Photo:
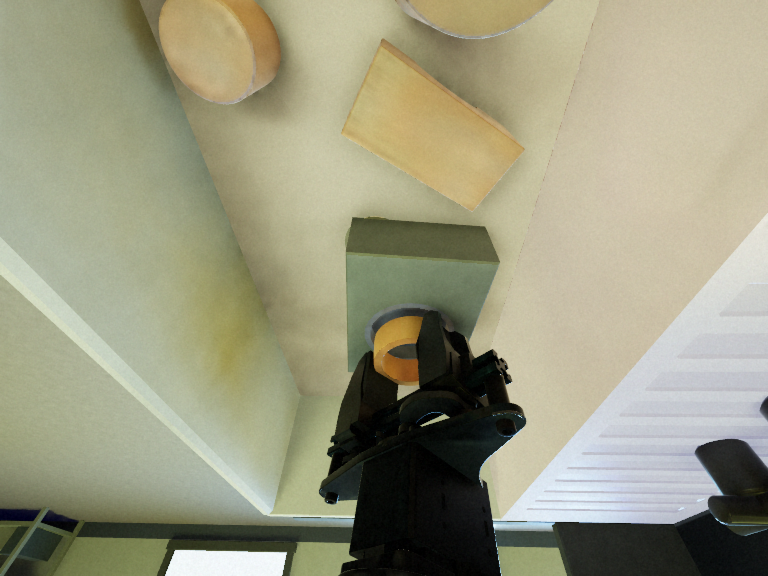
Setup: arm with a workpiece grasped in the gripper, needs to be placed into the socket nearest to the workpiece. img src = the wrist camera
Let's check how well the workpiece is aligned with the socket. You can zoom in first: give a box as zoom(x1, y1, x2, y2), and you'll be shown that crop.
zoom(310, 220, 480, 390)
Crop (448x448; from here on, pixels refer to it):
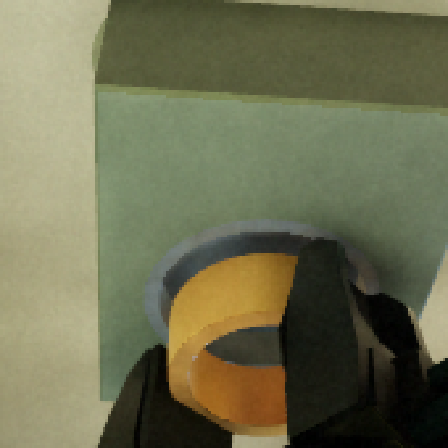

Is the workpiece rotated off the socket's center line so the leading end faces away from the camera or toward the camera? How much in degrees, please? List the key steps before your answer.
Leading end at (263, 320)
10 mm back along its center line: (266, 357)
If it were straight, that would be at (265, 358)
The difference has a component of 1.5 px toward the camera
At about 2.9 px/mm, that's 1.5 / 2.9 = 0.5 mm
Its rear end leans asin(0.5 / 10) = 3° that way, so its leading end points away from the camera
=> 3° away

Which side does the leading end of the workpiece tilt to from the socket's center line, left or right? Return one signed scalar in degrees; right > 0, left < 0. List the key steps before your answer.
Leading end at (263, 320)
10 mm back along its center line: (266, 357)
If it were straight, that would be at (265, 358)
The difference has a component of 1.0 px right
At about 4.84 px/mm, that's 1.0 / 4.84 = 0.2 mm
Its rear end leans asin(0.2 / 10) = 1° that way, so its leading end points left
=> -1

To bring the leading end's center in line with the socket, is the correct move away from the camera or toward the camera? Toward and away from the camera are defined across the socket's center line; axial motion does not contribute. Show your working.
Leading end at (263, 320), socket at (261, 303)
Gap along the axis ≈ 2.6 mm
Pushed straight in, it lands at (263, 311)
Its miss has a component of 7.6 px away from the camera
Scale that way ≈ 2.94 px/mm
Offset = 7.6 / 2.94 = 2.6 mm
=> toward

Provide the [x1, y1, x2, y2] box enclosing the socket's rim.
[158, 231, 365, 364]

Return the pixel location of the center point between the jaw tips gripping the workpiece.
(264, 331)

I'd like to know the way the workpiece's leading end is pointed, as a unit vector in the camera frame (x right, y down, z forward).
[0.01, -0.63, 0.78]

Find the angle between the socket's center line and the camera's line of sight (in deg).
50
